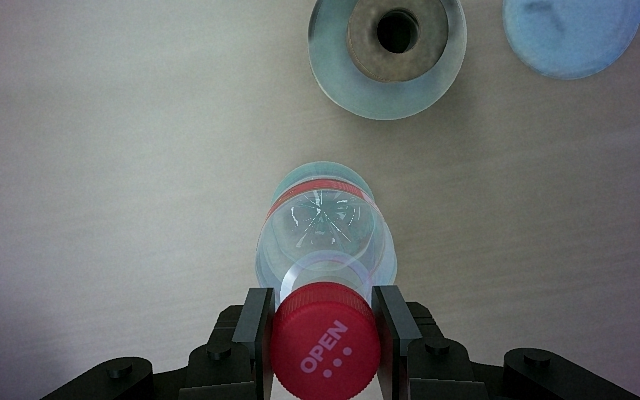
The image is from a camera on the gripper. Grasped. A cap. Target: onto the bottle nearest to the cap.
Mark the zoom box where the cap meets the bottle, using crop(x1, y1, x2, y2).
crop(210, 180, 430, 400)
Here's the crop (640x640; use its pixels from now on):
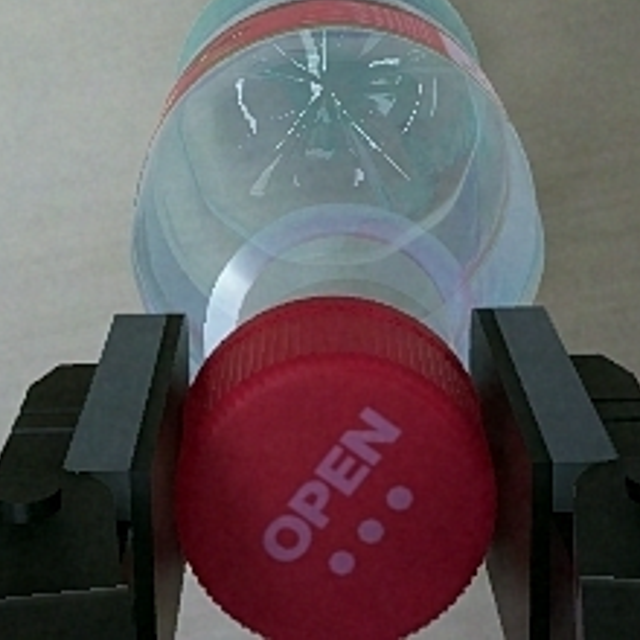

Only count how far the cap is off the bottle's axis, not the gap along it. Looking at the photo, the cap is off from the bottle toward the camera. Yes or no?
Yes

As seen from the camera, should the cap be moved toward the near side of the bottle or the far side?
far
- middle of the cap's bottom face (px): [332, 439]
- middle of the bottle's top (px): [342, 339]
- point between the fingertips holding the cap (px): [332, 432]
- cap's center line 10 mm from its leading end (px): [334, 486]
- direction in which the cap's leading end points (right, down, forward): [-0.02, -0.18, 0.98]
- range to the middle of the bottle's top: 18.8 cm
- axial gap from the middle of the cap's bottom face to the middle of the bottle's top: 32 mm
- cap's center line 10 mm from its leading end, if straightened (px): [333, 487]
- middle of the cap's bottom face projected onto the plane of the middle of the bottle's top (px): [328, 320]
